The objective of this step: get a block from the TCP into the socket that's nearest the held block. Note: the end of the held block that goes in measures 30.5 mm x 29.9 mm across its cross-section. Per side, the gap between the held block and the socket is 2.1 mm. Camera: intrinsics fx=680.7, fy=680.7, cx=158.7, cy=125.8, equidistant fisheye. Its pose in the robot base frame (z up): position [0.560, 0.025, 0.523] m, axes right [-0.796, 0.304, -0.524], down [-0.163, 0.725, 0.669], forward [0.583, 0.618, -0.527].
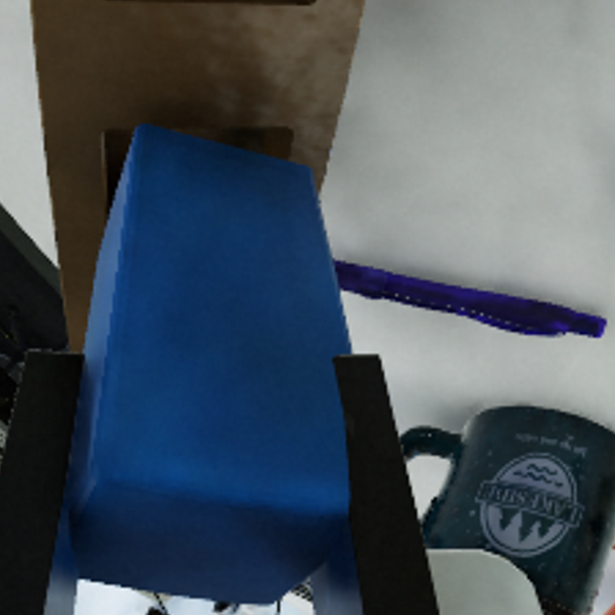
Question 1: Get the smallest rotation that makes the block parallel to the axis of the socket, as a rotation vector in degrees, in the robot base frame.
[-7, -3, -5]
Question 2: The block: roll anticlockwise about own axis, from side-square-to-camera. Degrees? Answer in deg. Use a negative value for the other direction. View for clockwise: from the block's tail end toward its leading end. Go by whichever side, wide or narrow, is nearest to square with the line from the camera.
-18
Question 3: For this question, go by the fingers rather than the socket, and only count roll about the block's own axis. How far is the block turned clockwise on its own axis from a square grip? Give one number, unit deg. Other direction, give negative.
15
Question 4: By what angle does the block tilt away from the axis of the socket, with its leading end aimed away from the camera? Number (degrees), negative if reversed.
8
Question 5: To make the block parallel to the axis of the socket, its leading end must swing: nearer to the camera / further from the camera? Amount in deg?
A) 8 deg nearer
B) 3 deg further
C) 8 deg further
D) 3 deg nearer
A
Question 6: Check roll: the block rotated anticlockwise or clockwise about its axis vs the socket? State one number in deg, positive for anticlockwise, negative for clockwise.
-14
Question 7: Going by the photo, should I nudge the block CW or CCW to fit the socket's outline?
Nudge it 14° CCW.
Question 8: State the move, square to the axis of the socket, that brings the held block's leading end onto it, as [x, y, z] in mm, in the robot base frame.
[1.7, 7.2, 1.2]
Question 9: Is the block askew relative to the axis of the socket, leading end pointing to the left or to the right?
Right
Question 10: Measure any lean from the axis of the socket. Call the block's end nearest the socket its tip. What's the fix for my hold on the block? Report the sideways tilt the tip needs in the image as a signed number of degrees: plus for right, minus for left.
-4°
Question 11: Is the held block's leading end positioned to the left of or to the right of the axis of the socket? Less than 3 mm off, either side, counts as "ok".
ok
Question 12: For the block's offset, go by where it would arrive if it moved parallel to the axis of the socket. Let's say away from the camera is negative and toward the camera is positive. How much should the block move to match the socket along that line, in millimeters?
-7.5 mm
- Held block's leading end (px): (200, 215)
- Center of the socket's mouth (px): (193, 197)
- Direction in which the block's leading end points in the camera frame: [0.04, -0.52, 0.85]
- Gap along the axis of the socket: 11.6 mm
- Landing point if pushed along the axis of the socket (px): (194, 168)
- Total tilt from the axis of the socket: 9 deg
